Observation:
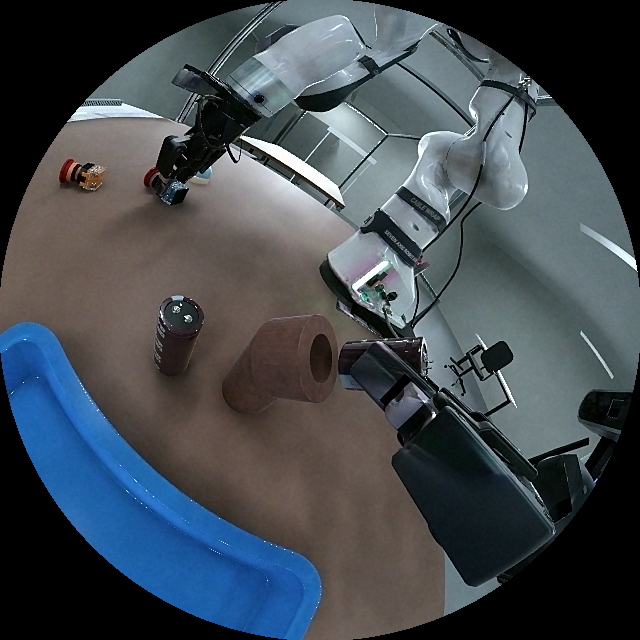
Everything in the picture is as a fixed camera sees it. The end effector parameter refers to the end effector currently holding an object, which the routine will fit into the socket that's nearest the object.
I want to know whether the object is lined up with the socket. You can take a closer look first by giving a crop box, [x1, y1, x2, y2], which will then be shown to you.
[220, 240, 440, 460]
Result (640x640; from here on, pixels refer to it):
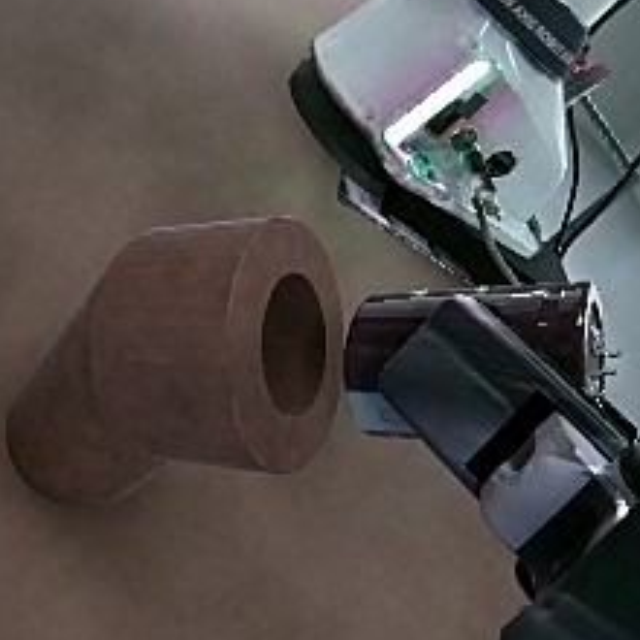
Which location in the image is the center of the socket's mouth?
[296, 345]
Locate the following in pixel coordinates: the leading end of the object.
[377, 365]
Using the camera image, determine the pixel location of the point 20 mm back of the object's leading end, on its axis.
[468, 365]
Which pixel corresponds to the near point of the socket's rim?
[261, 343]
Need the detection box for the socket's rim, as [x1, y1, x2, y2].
[261, 272, 325, 418]
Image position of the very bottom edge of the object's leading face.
[376, 436]
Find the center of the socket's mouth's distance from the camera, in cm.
14.2 cm
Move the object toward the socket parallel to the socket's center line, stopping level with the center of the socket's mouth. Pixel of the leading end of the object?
[298, 364]
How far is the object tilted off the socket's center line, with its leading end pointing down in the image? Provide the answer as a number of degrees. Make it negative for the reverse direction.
-0.6
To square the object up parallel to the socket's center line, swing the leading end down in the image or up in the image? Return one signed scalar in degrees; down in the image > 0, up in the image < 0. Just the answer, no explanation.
0.6
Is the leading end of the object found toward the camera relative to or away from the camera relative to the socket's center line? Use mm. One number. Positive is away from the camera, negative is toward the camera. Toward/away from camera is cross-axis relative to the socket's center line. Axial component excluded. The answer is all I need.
1.0
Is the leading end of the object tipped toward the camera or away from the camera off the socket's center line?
Away
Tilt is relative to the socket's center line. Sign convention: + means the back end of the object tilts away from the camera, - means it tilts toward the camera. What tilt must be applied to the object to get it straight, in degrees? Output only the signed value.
+8.5
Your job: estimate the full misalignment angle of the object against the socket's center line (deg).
8.6
